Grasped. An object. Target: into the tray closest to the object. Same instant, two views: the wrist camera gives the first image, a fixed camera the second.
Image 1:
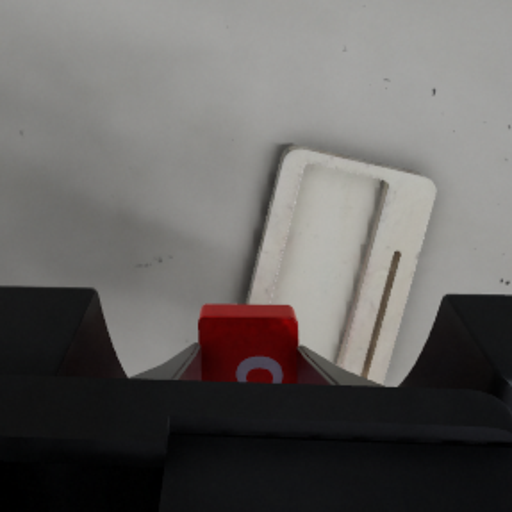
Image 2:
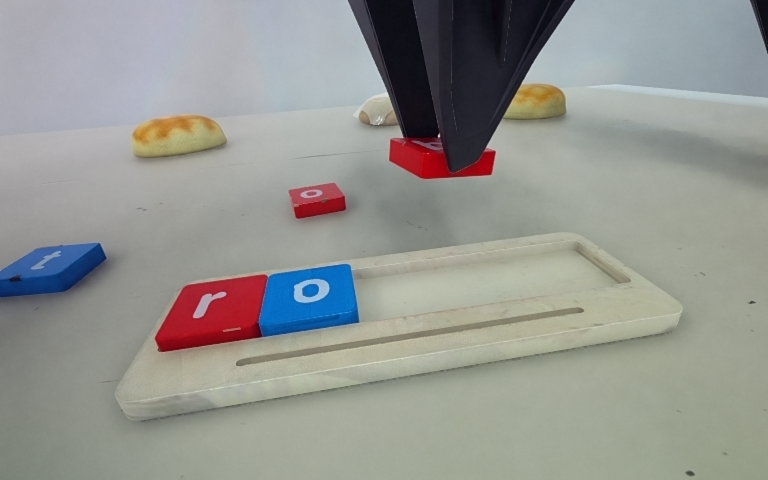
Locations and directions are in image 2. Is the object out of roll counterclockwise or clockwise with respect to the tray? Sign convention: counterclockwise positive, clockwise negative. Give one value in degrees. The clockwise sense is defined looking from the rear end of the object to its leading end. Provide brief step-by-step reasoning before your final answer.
Across its leading end, its midline runs from [402, 169] to [471, 165]
Matched to the tray, that would run from [399, 166] to [475, 168]
So it's rolled about 14° counterclockwise
Final answer: 14

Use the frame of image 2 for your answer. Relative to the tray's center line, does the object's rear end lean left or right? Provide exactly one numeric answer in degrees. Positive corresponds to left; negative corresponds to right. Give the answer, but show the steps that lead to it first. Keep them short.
Leading end at [438, 167]
10 mm back along its center line: [441, 142]
If it were straight, that would be at [438, 142]
The difference has a component of 2.8 px right
At about 2.58 px/mm, that's 2.8 / 2.58 = 1.1 mm
Its rear end leans asin(1.1 / 10) = 6° that way, so its leading end points left
Final answer: -6

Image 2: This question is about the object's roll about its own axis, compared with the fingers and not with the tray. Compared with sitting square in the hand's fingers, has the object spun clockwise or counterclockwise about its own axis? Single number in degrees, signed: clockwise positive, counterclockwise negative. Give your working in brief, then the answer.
Across its leading end, its midline runs from [402, 169] to [471, 165]
Square in the fingers, that would run from [402, 168] to [471, 166]
So it's rolled about 1° counterclockwise
Final answer: -1

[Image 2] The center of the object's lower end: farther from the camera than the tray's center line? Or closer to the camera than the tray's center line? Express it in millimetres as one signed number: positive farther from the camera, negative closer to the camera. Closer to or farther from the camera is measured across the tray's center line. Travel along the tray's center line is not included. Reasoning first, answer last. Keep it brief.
Image 2: leading end at [438, 167], tray at [477, 275]
Image 1: leading end at [248, 352], tray at [316, 292]
Let g be the gap along the axis, d the offset away from image 2's camera, and s the offset to the right in image 2
s ≈ -16.3 mm
In image 2 it looks 42.3 mm out along the axis: 0.85 g + 0.53 d + 0.04 s = 42.3
In image 1 it looks 11.8 mm out along the axis: 0.51 g - 0.66 d - 0.55 s = 11.8
Solving: g = 35.9 mm, d = 23.5 mm
Final answer: 23.5

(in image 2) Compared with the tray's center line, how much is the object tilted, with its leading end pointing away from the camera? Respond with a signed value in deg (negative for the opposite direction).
-4

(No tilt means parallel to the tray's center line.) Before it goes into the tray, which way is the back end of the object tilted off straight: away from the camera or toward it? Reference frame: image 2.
The back end is tilted 4° away from the camera.
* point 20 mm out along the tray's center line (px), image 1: [326, 322]
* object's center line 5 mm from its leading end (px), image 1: [248, 361]
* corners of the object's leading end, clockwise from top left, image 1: [200, 303], [294, 303], [297, 402], [202, 400]
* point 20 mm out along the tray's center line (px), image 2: [480, 228]
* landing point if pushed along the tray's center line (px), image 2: [438, 245]
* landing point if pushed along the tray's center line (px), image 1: [246, 293]
